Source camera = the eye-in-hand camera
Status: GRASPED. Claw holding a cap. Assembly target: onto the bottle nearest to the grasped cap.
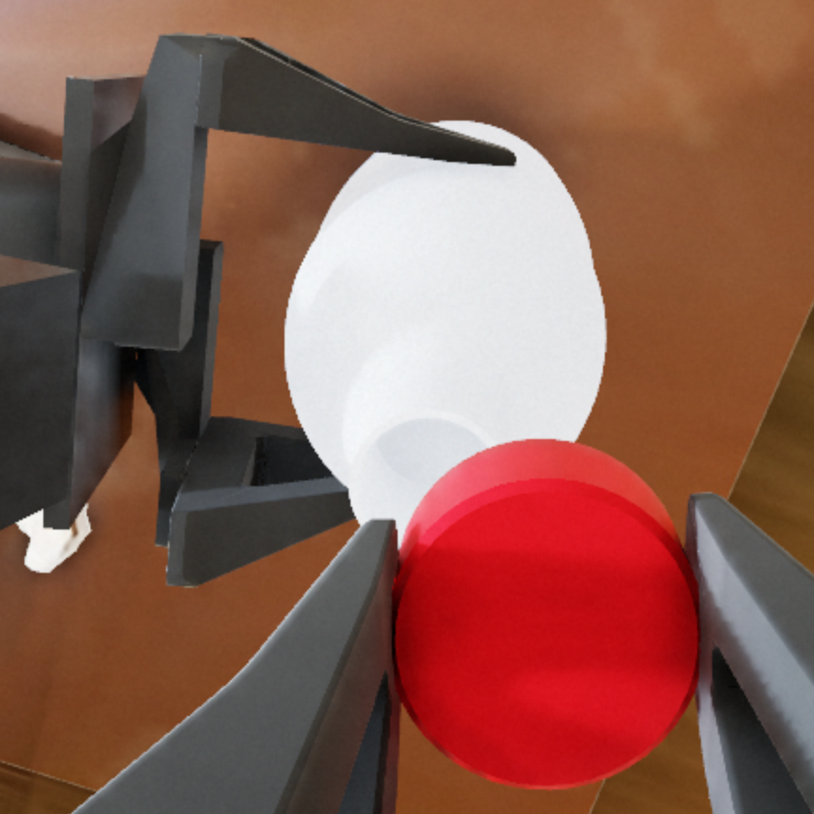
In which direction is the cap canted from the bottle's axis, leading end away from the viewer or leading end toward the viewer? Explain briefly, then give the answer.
If it were straight, the cap would be seen about 26° from end-on
It's seen about 21° from end-on
Its rear end leans 26 - 21 = 5° toward the viewer, so its leading end points away from the viewer
Answer: Away

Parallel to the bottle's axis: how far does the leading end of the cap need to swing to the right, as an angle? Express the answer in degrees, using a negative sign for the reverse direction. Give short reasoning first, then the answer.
Leading end at (540, 578)
10 mm back along its center line: (544, 616)
If it were straight, that would be at (545, 625)
The difference has a component of 1.5 px to the left
At about 10.06 px/mm, that's 1.5 / 10.06 = 0.1 mm
Its rear end leans asin(0.1 / 10) = 1° that way, so its leading end points to the right
Answer: -1

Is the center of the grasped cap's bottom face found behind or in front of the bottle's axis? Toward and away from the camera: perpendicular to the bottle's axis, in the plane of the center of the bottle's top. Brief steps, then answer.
Leading end at (540, 578), bottle at (428, 486)
Gap along the axis ≈ 49.3 mm
Pushed straight on, it lands at (522, 429)
Its miss has a component of 57.9 px toward the viewer
Scale that way ≈ 6.25 px/mm
Offset = 57.9 / 6.25 = 9.3 mm
Answer: In front
